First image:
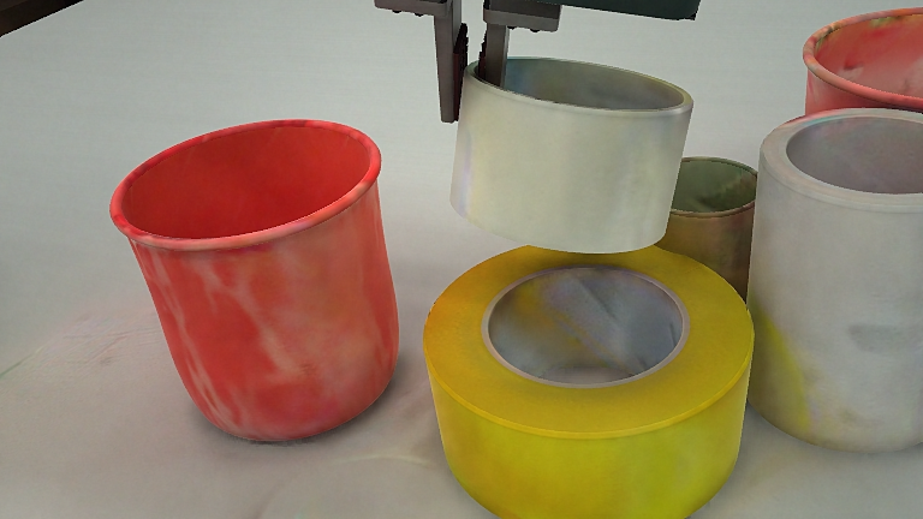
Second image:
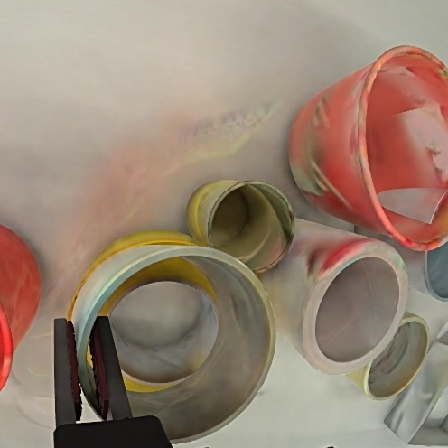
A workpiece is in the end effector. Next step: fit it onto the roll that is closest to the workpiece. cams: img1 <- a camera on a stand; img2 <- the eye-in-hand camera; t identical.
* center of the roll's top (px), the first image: x=583, y=320
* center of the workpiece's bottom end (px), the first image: x=557, y=209
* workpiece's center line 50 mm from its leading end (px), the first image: x=576, y=91
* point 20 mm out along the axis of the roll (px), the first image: x=582, y=280
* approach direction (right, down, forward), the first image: [0.10, 0.84, 0.53]
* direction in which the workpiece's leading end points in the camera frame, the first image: [-0.11, 0.91, 0.40]
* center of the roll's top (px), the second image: x=163, y=336
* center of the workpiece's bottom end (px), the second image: x=152, y=325
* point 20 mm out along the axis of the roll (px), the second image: x=167, y=349
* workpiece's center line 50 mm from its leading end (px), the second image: x=183, y=351
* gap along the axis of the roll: 38 mm
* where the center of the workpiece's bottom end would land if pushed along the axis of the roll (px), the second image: x=147, y=301
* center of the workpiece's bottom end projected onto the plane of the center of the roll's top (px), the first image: x=561, y=284
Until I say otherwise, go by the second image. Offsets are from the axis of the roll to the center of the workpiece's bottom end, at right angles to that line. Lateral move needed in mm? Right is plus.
5 mm
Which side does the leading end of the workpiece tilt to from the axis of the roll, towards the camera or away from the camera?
away
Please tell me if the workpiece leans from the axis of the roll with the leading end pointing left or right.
left
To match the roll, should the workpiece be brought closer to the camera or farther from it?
Farther
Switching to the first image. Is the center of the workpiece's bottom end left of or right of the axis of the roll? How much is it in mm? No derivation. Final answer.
left, 9 mm
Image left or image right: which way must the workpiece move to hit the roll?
Image right
